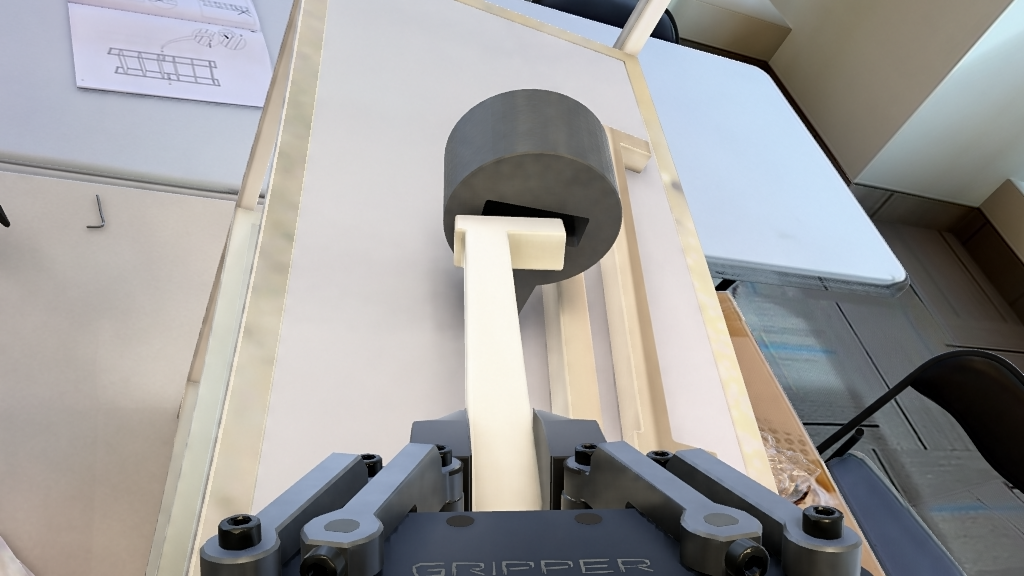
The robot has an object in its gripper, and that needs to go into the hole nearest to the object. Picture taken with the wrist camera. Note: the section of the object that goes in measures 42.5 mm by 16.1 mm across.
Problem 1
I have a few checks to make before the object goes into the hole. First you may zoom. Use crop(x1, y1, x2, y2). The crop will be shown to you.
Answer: crop(250, 56, 770, 576)
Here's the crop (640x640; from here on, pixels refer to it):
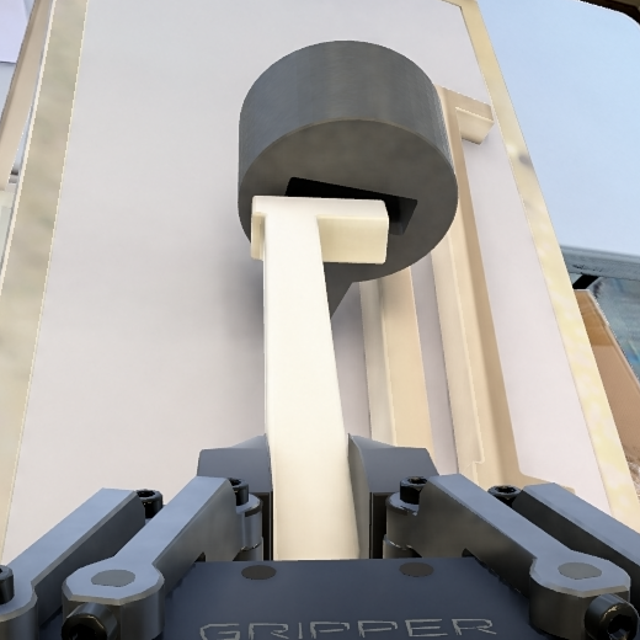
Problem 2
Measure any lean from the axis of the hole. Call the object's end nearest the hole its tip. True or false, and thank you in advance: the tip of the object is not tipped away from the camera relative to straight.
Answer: False
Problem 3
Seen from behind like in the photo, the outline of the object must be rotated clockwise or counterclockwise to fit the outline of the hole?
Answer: clockwise
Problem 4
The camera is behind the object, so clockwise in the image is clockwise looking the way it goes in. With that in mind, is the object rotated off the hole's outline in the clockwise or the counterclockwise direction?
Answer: It's rotated off in the counterclockwise direction.
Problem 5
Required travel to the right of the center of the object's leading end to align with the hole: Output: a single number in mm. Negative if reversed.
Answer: +10.4
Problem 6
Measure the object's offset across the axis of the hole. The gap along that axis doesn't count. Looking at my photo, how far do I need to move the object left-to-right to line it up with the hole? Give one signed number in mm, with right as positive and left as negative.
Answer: +10.4 mm
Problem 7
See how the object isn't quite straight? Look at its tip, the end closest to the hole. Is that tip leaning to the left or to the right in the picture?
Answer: Left
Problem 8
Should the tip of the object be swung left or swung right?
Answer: It should be swung right.
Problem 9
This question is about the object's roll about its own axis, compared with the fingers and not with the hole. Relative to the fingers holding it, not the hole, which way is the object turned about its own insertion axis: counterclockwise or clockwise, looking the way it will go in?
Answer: Clockwise
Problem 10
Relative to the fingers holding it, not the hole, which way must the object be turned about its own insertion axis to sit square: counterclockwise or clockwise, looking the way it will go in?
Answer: Counterclockwise
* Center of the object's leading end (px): (317, 219)
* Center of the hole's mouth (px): (348, 207)
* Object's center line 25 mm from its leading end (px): (321, 251)
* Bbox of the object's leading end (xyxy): [250, 194, 384, 244]
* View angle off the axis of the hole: 42 deg
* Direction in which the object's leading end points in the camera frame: [-0.05, -0.44, 0.90]
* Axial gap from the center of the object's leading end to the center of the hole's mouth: 4.9 mm
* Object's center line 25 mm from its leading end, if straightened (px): (320, 274)
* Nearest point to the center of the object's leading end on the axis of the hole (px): (349, 217)
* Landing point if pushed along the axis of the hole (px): (316, 209)
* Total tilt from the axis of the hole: 20 deg
